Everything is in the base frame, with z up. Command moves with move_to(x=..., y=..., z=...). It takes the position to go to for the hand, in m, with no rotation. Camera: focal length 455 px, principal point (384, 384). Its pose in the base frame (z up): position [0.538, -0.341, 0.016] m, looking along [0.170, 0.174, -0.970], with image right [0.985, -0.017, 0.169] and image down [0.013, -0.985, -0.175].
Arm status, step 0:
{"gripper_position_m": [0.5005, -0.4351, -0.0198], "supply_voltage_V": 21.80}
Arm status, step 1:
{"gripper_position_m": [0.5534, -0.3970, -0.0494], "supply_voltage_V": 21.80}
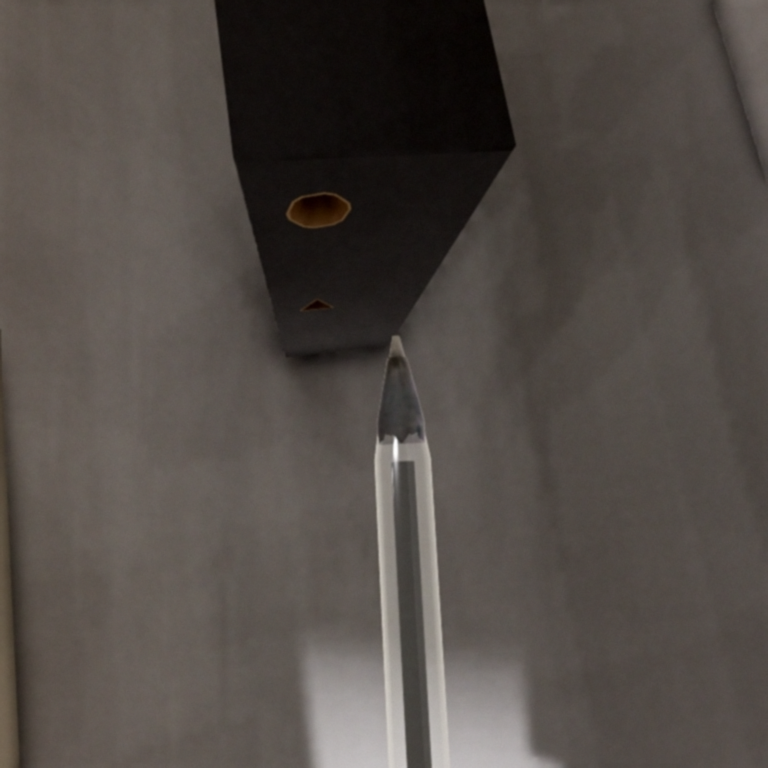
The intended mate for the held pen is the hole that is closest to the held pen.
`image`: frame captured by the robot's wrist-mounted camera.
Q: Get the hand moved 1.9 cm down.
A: move_to(x=0.5534, y=-0.3970, z=-0.0684)
